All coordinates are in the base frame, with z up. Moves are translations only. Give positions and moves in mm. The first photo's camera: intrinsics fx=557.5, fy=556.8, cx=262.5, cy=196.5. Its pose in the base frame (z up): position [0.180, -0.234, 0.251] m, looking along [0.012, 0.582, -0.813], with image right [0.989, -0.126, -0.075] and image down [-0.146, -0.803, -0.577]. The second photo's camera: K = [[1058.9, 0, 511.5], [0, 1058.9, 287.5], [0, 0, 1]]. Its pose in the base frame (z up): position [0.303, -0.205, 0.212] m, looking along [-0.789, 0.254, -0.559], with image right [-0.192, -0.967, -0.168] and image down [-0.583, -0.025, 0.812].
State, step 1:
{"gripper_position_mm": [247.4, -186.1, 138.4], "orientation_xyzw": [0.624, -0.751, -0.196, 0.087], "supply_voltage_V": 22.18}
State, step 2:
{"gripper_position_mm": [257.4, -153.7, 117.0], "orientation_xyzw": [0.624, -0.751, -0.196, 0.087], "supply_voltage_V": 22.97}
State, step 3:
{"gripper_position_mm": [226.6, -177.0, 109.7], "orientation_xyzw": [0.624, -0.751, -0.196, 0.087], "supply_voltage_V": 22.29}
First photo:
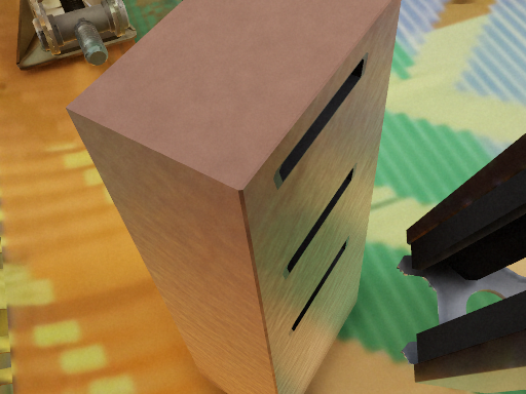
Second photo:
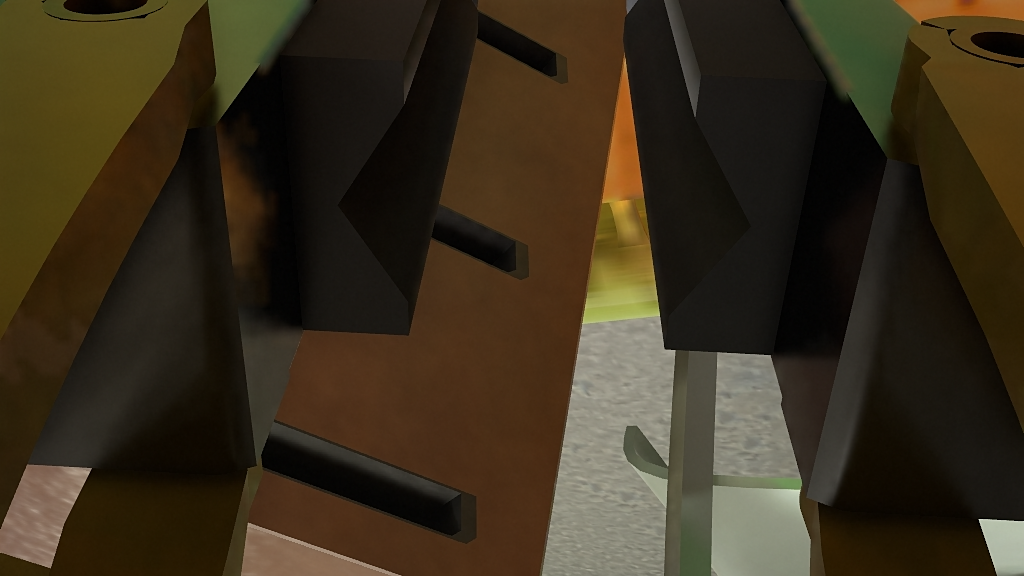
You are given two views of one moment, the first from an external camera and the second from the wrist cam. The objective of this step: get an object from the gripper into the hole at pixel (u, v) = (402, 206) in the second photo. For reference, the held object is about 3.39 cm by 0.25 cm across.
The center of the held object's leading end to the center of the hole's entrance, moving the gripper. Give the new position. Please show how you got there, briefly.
Now at [226.6, -177.0, 109.7]
Move by [-17.5, 21.6, 16.6]
x: 226.6 - 17.5 = 209.1
y: -177.0 + 21.6 = -155.4
z: 109.7 + 16.6 = 126.3
Answer: [209.1, -155.4, 126.3]
